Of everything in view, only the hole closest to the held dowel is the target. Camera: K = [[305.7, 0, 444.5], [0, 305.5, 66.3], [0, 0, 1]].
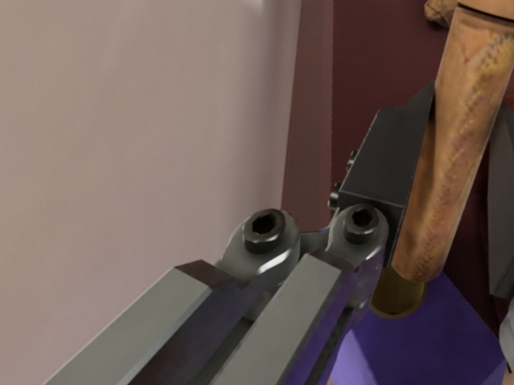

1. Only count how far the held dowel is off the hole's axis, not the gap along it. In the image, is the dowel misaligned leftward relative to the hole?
No

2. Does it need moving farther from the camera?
Yes.

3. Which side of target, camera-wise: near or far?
Near.

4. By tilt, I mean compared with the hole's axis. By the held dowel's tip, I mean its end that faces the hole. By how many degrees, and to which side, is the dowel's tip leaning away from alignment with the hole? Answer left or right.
8 degrees, left
